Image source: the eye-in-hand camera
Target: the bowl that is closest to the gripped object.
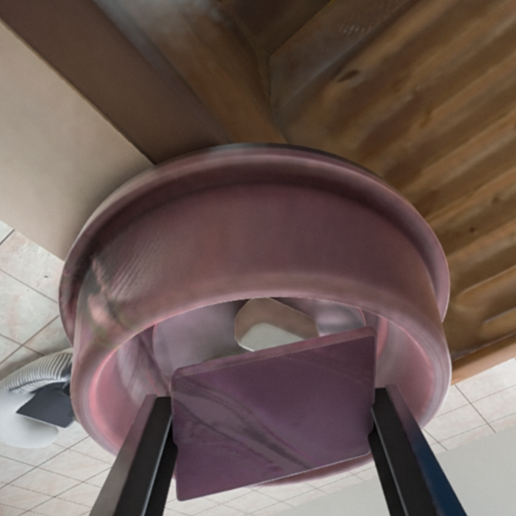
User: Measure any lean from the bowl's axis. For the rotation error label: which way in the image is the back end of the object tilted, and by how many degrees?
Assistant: Left, 3°
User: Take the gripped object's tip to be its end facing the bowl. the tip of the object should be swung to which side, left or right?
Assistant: left
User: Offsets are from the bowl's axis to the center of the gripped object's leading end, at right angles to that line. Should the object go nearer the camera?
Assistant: No
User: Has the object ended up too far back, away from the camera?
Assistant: No
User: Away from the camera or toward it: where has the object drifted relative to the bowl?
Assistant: Toward it
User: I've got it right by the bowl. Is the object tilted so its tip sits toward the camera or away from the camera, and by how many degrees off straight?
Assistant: Tip away from the camera, 11°
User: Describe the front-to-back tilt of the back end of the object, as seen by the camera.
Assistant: Leaning toward the camera
